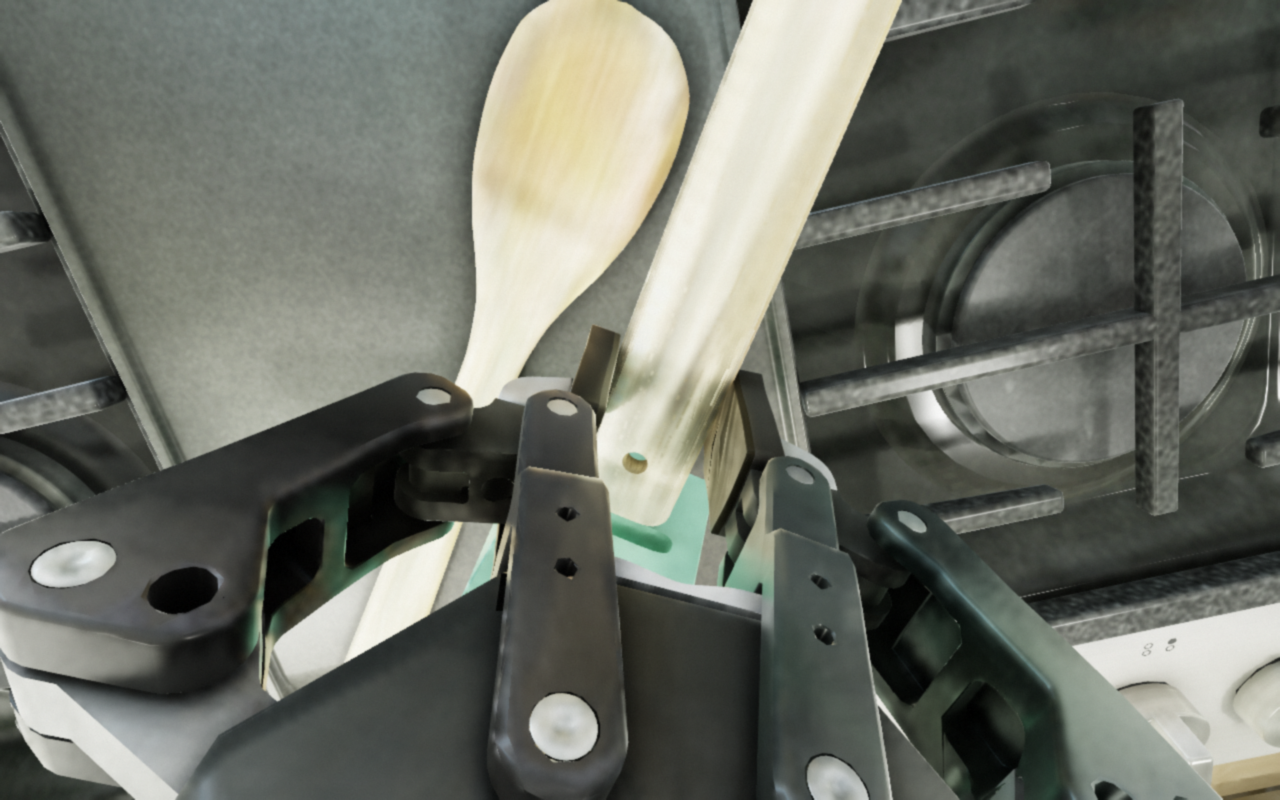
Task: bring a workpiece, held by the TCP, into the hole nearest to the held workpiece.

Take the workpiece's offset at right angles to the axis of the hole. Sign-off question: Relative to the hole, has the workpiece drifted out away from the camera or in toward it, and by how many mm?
Out away from the camera, 3.2 mm

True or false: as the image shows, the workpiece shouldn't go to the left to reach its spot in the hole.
True

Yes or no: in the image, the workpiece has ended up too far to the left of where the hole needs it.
Yes
